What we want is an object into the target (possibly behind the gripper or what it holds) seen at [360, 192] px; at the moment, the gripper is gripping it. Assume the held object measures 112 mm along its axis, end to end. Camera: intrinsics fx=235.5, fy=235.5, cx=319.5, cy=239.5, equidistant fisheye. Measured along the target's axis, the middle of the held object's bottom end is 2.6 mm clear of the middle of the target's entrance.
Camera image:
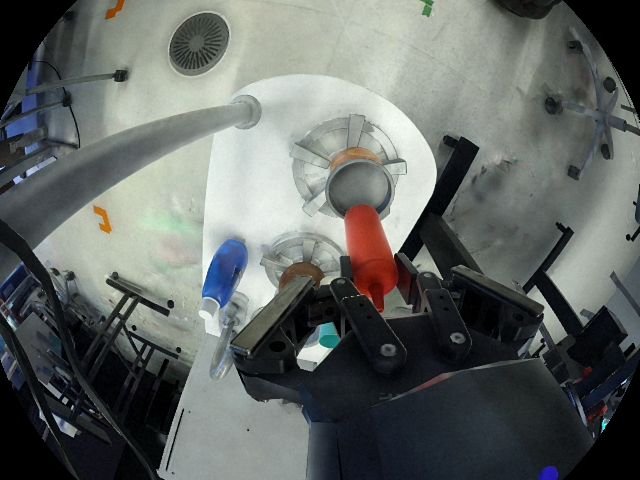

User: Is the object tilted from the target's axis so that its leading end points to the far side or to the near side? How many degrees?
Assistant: 0 deg

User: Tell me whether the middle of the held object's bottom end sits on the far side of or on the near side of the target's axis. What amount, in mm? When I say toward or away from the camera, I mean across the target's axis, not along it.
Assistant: far side, 27 mm

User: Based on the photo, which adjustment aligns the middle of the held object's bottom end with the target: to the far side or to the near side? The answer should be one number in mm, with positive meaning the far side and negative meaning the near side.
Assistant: -27

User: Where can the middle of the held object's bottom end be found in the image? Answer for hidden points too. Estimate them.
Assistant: [361, 219]

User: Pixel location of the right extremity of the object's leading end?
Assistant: [378, 215]

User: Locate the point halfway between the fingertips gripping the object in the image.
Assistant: [371, 266]

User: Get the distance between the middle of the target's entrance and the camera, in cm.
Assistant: 22.2 cm

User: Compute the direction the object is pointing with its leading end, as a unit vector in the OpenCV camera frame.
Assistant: [0.04, -0.56, 0.83]

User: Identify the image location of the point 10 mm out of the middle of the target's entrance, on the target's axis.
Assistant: [361, 196]

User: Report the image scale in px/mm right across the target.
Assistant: 1.1

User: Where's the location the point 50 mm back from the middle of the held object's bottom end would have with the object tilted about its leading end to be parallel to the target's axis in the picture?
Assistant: [367, 249]

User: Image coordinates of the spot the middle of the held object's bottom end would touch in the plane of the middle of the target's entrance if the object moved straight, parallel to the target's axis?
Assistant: [361, 218]
